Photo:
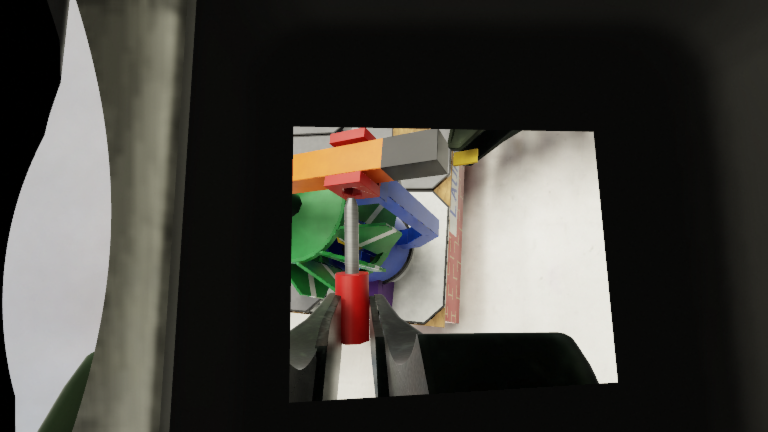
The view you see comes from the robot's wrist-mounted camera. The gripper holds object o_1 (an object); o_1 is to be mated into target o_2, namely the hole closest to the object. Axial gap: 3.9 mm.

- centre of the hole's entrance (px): [352, 191]
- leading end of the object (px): [351, 197]
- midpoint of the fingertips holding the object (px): [352, 291]
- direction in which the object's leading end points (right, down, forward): [-0.01, -1.00, 0.03]
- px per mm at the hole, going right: 2.3
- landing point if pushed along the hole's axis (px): [352, 189]

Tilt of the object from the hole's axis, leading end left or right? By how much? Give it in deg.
7° left

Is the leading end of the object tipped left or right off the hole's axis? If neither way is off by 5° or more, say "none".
left

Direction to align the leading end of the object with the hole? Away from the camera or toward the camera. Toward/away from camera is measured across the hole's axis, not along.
away

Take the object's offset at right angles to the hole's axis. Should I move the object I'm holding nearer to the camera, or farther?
I should move it farther.

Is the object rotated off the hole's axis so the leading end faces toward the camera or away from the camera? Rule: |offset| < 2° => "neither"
toward

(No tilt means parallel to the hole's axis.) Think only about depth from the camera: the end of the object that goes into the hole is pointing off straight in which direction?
Toward the camera
